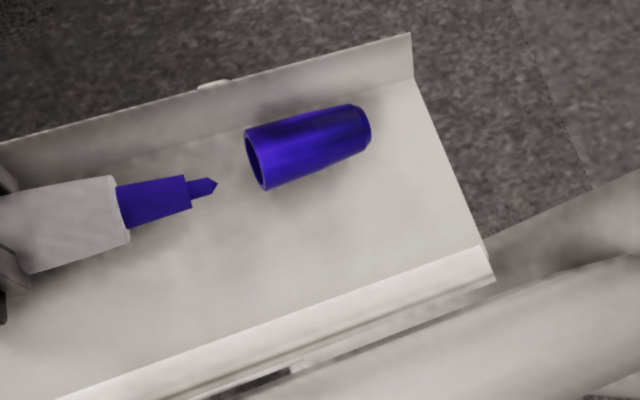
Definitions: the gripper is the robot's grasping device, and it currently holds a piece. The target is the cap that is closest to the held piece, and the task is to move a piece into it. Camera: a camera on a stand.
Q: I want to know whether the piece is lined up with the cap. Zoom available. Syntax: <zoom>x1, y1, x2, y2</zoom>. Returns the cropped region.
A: <zoom>90, 50, 310, 270</zoom>
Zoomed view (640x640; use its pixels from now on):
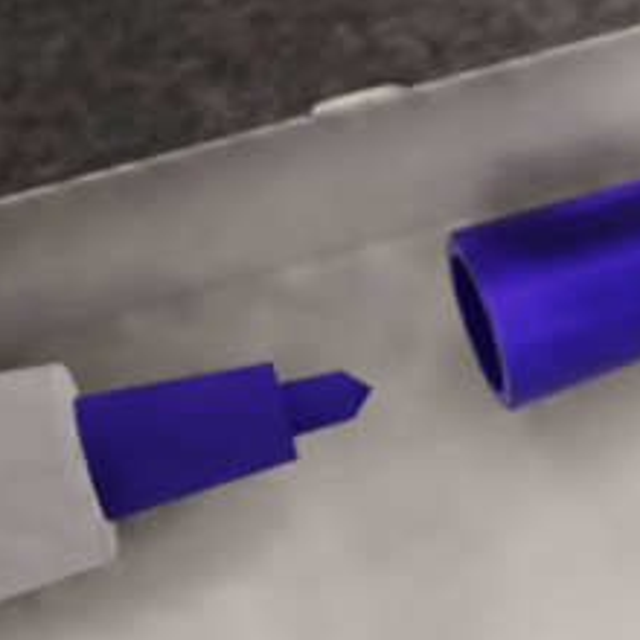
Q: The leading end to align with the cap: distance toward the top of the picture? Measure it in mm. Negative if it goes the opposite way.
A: 2.2
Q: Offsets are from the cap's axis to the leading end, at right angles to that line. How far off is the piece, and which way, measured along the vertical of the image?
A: 2.2 mm toward the bottom
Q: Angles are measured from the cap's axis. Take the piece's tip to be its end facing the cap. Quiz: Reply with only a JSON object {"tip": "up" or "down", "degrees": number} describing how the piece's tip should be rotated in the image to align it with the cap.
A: {"tip": "up", "degrees": 4.3}
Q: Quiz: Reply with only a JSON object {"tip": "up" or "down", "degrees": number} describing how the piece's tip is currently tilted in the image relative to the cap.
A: {"tip": "down", "degrees": 4.3}
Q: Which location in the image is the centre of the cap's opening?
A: (477, 323)
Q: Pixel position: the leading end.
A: (372, 388)
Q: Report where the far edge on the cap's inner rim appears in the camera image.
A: (466, 327)
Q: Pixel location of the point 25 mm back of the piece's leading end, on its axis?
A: (51, 470)
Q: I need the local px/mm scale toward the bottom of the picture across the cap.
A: 12.5
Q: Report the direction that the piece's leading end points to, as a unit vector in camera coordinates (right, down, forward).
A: [0.95, -0.26, 0.20]
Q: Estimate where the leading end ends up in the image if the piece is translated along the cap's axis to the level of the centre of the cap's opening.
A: (488, 349)
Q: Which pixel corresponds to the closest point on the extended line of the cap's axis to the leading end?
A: (362, 361)
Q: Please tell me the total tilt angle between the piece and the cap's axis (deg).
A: 4.8°
